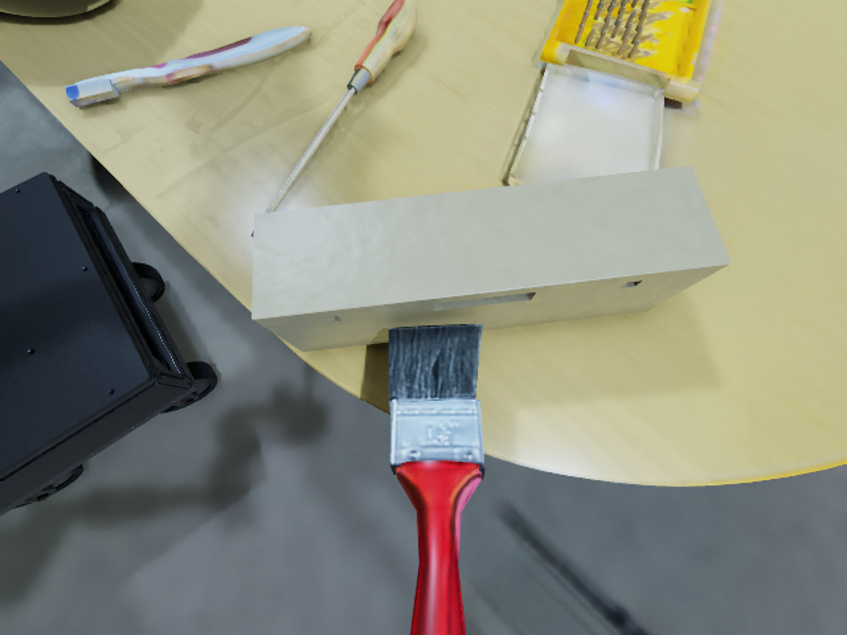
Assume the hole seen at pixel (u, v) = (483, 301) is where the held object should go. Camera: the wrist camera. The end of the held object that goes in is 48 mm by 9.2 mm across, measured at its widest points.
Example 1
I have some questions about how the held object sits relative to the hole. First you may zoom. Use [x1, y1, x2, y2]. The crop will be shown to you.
[200, 165, 670, 635]
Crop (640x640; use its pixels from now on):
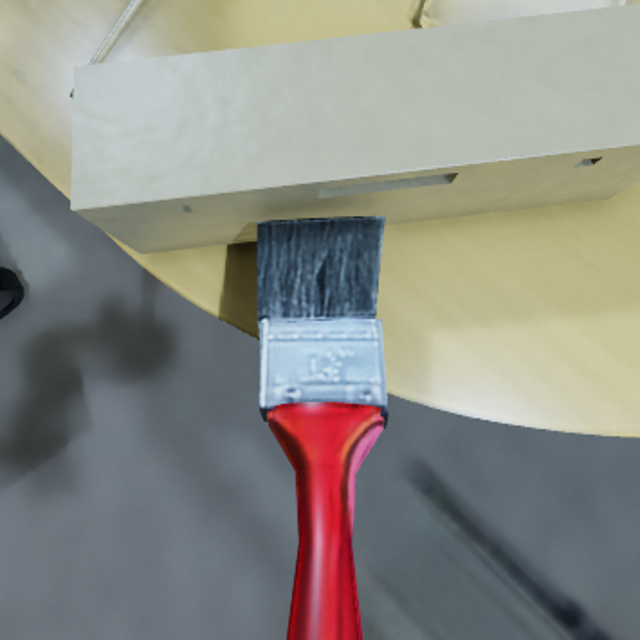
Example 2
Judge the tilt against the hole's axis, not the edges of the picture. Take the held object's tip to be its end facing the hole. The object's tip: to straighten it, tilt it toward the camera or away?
Toward, by 23°.
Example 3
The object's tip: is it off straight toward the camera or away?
Away, by 23°.
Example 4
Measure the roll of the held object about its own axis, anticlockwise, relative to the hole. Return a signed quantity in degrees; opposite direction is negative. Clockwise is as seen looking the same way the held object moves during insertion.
2
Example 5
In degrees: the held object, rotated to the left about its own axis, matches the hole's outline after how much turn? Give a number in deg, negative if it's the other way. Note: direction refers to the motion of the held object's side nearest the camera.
-2
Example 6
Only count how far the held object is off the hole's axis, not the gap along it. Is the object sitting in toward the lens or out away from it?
out
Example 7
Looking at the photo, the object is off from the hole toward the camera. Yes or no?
No
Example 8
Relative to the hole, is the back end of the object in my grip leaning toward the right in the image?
No
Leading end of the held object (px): [321, 225]
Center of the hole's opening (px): [387, 185]
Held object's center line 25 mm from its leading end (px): [322, 281]
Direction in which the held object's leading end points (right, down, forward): [0.01, -0.77, 0.64]
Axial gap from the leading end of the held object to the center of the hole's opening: 7.6 mm
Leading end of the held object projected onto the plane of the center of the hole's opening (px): [318, 206]
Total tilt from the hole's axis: 23°
